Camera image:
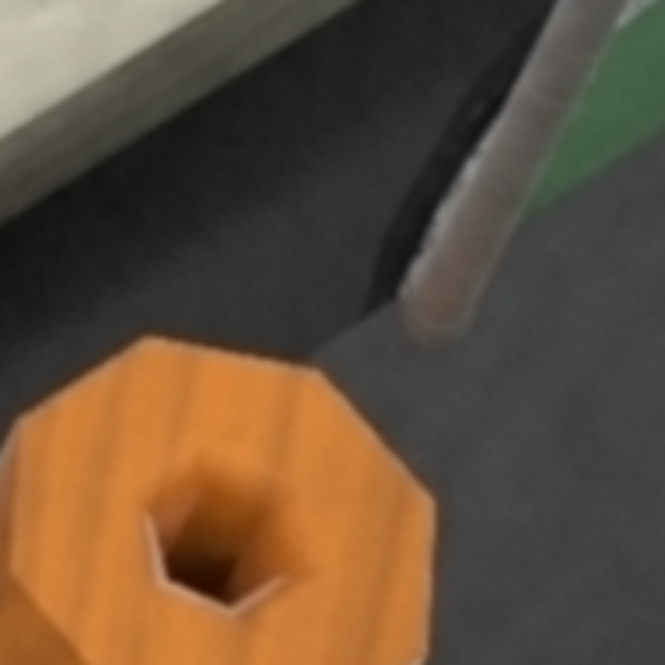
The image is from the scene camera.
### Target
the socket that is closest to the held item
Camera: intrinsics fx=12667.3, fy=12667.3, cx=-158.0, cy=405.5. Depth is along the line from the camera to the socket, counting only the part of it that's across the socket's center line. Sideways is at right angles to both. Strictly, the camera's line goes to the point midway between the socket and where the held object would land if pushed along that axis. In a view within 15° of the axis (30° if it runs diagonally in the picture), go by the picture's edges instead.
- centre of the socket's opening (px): [222, 535]
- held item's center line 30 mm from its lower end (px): [575, 38]
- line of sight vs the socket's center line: 34°
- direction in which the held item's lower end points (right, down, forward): [-0.19, 0.45, 0.87]
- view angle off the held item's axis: 31°
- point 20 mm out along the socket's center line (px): [334, 334]
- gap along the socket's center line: 15 mm
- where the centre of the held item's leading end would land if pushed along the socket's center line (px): [346, 471]
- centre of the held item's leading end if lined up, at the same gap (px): [303, 390]
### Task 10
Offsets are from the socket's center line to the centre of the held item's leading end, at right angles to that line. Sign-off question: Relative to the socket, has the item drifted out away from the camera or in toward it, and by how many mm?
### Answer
Out away from the camera, 7 mm
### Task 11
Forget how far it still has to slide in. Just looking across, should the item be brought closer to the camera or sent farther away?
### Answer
closer
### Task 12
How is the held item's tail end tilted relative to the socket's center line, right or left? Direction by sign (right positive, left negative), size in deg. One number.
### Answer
-1
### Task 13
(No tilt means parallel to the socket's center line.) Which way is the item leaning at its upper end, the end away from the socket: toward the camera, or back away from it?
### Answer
Toward the camera
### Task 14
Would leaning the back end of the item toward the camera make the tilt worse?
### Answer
Yes
